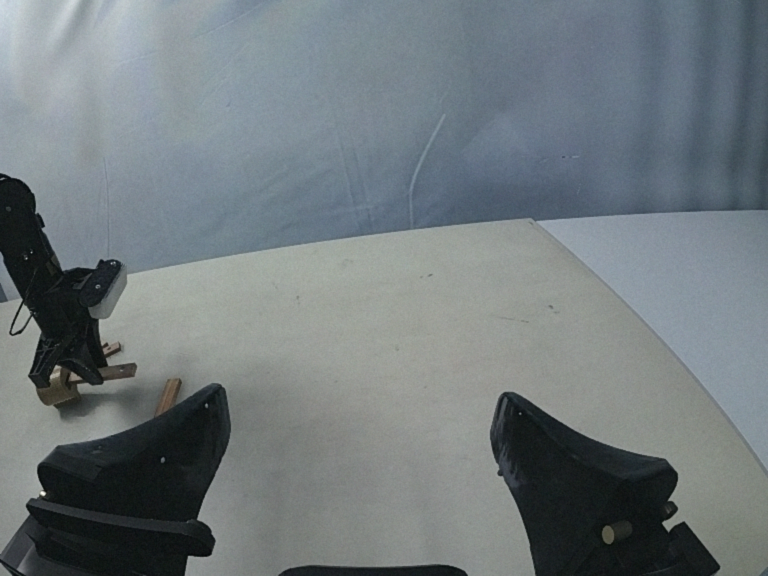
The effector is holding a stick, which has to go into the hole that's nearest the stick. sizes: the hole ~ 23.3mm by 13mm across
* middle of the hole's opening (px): (69, 381)
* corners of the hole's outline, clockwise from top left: (68, 372), (73, 379), (70, 391), (64, 384)
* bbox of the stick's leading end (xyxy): [67, 371, 74, 385]
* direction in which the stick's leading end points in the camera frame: [-0.97, 0.18, -0.17]
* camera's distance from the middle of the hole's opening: 53.2 cm
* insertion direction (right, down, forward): [-0.88, 0.31, -0.35]
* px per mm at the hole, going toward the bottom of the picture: 0.8
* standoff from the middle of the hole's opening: 5.0 mm
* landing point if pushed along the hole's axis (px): (68, 379)
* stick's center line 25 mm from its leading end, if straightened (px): (85, 373)
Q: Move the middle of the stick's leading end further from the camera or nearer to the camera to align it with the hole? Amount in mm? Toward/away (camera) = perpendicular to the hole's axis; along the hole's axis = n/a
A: Hard to tell from this view: probably between 4.0 mm nearer and 8.0 mm further. A closer look or another angle would help.
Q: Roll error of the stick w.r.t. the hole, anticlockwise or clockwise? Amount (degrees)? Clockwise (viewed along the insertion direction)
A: Hard to tell from this view: somewhere between 21 deg clockwise and 13 deg anticlockwise. I'd look again from closer, or from another side.
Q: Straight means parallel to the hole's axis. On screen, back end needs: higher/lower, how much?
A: Higher, 8°
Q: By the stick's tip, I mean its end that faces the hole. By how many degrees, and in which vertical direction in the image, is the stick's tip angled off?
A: 8° up
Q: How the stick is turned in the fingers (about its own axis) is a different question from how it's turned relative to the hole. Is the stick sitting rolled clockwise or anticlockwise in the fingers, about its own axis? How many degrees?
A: Hard to tell from this view: somewhere between 5 deg clockwise and 29 deg anticlockwise. I'd look again from closer, or from another side.
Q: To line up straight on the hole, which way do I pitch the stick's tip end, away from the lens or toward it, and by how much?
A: Toward the lens, 11°
